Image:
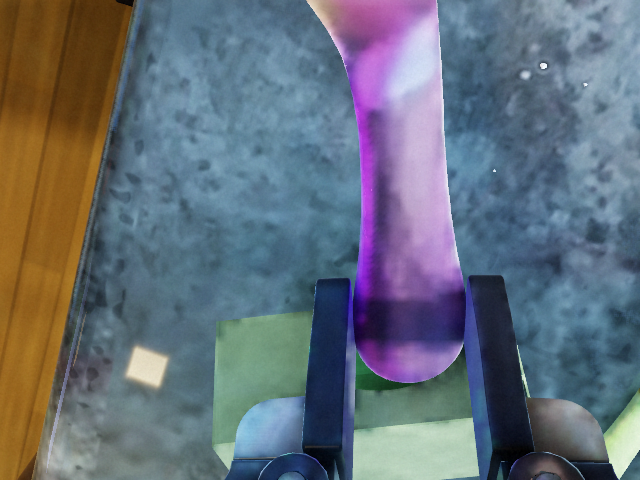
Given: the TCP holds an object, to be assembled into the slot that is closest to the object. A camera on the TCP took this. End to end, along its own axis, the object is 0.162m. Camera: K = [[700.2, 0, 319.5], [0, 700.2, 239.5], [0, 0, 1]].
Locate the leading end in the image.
x=414, y=369

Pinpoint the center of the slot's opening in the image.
x=389, y=363

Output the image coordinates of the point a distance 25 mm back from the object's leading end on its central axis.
x=409, y=303

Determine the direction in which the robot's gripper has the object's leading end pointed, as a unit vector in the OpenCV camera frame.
[0.13, 0.66, 0.74]

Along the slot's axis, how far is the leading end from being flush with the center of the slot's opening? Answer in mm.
5.5 mm

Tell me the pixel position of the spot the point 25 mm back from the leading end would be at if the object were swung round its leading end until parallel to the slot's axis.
x=410, y=314

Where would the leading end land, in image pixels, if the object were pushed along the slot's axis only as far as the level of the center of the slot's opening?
x=414, y=379

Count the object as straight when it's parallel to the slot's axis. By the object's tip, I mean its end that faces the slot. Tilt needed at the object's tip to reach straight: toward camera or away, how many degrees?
Away, 5.8°

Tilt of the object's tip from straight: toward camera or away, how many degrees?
Toward, 5.8°

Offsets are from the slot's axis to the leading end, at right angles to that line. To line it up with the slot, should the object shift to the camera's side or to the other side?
the other side

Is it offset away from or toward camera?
Toward
